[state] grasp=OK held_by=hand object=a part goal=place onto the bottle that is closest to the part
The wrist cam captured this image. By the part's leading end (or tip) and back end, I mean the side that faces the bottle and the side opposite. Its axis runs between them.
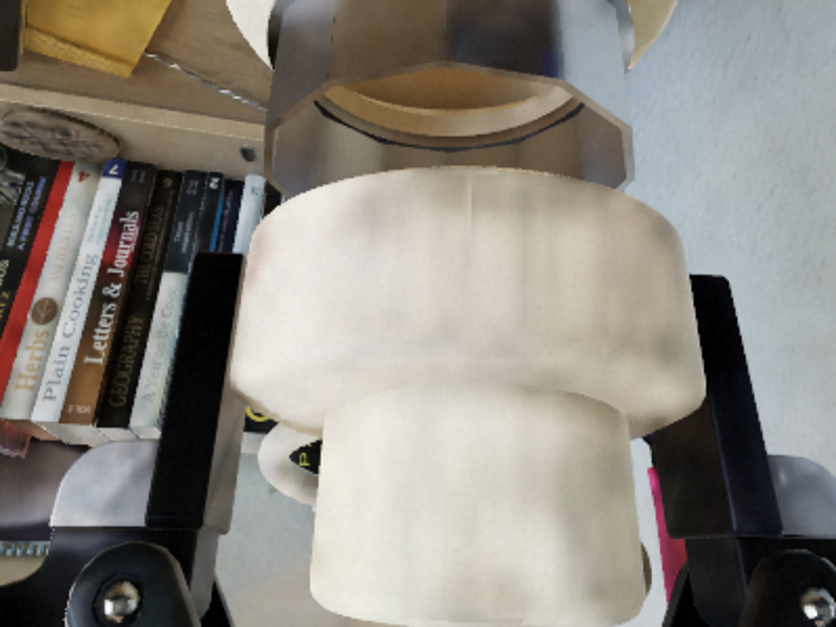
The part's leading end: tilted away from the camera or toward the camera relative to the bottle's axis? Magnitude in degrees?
toward, 1 deg
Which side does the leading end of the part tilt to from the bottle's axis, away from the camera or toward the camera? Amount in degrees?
toward, 1 deg
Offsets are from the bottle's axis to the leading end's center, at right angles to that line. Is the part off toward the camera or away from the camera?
away from the camera
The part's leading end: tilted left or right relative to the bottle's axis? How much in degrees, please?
right, 1 deg
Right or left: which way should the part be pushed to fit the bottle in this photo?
It should be pushed to the left.
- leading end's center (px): [463, 263]
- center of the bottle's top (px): [446, 177]
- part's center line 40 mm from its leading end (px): [461, 527]
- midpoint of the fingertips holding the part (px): [460, 245]
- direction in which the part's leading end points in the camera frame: [0.03, -0.90, 0.44]
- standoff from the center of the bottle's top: 0.0137 m
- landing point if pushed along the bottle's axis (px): [462, 192]
